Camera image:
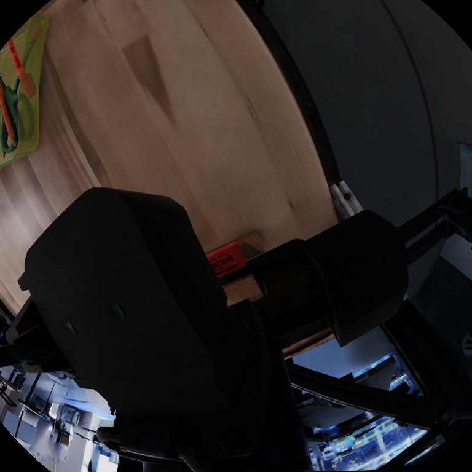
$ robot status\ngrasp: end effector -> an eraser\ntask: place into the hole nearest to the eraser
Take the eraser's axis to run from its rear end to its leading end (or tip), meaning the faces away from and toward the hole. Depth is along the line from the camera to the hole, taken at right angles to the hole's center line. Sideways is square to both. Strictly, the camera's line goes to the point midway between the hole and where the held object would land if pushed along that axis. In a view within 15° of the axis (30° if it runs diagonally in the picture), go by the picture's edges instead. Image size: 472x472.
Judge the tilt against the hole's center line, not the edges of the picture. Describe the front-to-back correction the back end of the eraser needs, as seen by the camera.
Leaning toward the camera
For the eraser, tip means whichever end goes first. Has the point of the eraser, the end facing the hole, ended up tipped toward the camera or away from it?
Toward the camera
